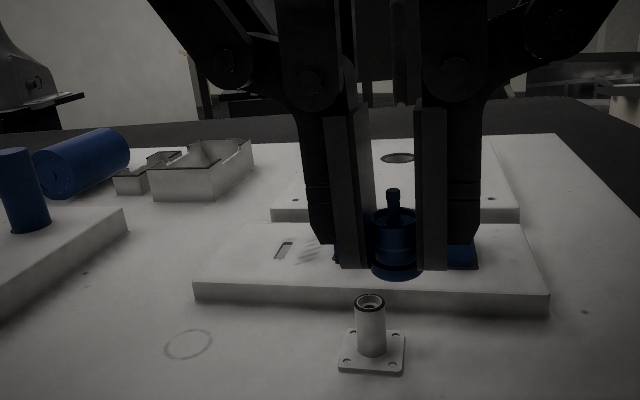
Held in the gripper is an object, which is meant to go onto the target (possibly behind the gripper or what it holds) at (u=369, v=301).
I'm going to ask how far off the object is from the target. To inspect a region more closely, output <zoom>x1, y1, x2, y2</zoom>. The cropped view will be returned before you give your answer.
<zoom>280, 160, 510, 390</zoom>
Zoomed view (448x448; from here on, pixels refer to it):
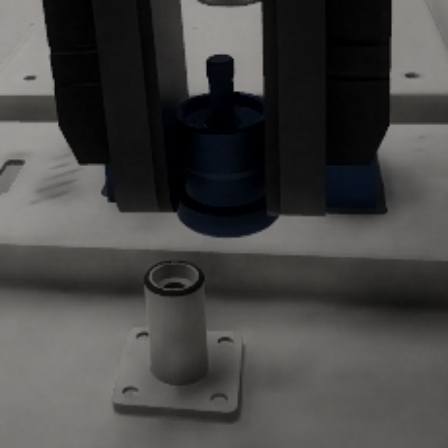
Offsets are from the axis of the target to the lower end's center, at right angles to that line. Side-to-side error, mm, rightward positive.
7.8 mm
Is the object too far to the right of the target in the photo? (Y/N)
Y
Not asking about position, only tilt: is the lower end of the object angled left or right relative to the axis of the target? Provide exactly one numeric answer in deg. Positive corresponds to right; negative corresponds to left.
1
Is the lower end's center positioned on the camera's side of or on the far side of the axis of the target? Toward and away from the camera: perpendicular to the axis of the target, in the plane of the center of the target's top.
camera's side
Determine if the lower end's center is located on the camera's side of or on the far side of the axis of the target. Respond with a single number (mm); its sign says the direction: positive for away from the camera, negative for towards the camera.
-2.2
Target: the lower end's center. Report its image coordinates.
(228, 211)
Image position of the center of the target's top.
(173, 275)
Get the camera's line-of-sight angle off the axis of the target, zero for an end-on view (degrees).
56°
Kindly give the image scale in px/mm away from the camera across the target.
4.1
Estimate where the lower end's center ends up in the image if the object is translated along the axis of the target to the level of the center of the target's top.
(231, 283)
